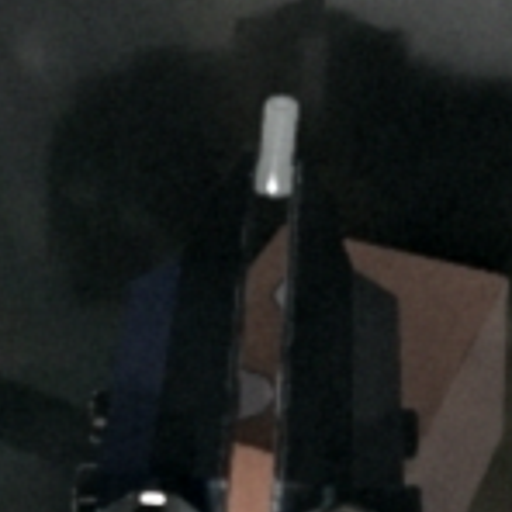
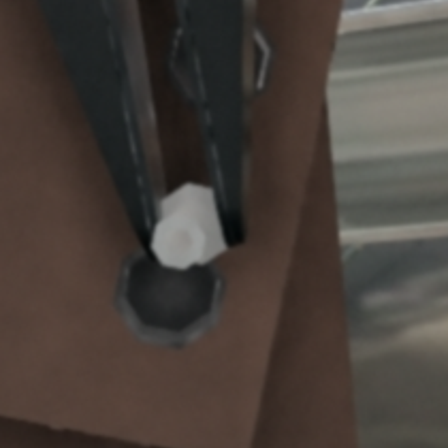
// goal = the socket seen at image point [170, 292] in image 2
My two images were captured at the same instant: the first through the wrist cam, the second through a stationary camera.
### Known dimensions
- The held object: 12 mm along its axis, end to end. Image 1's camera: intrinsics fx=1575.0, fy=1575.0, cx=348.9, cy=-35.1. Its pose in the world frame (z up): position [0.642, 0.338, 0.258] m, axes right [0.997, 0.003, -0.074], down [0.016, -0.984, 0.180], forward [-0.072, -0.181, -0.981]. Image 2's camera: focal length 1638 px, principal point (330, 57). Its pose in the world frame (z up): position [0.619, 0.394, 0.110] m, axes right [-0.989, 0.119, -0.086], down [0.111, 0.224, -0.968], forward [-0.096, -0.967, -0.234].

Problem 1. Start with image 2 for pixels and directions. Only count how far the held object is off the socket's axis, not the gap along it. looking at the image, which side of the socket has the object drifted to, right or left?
right
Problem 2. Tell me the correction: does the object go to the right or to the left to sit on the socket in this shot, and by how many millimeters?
To the left, 2.2 millimeters
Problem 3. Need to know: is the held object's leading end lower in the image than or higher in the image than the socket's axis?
Higher
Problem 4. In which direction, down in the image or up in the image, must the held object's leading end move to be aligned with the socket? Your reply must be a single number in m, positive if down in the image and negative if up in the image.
+0.0076
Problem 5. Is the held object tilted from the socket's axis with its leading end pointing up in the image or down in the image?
Up
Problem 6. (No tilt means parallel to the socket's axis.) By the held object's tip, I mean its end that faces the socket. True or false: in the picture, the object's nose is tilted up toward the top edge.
True
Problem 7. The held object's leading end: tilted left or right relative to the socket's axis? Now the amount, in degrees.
Right, 7°
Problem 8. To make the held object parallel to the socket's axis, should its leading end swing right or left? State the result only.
Left
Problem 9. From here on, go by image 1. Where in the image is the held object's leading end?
(273, 188)
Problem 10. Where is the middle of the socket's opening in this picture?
(307, 294)
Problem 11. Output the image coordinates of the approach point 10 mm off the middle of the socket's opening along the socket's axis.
(305, 234)
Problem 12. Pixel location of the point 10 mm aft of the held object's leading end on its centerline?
(280, 119)
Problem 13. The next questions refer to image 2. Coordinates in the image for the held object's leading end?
(197, 221)
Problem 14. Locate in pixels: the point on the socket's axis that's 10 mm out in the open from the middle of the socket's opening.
(169, 304)
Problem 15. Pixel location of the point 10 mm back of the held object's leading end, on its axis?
(182, 237)
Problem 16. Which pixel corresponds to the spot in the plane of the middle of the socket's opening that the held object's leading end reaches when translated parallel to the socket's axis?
(194, 207)
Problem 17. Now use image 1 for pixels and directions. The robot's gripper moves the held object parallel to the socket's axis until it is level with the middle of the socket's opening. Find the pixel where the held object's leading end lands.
(279, 328)
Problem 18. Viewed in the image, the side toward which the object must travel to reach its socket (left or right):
Right
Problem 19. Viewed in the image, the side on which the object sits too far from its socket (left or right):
Left
